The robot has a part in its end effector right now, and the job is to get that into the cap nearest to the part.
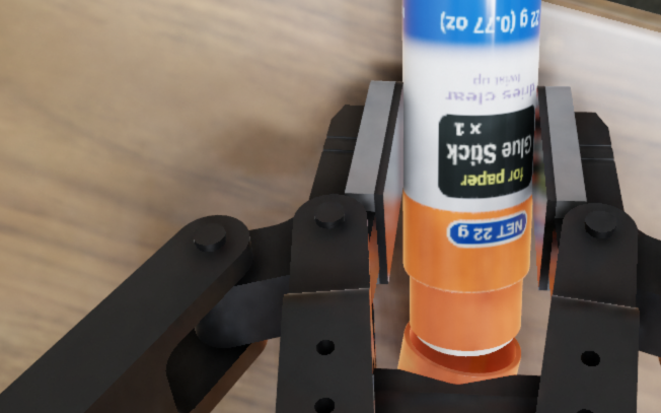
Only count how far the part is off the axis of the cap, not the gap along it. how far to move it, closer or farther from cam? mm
farther, 3.8 mm
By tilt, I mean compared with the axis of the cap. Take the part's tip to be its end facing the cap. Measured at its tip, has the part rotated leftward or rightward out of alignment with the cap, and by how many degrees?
Rightward, 9°
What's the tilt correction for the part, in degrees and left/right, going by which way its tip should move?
9° left
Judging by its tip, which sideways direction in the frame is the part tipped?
Right
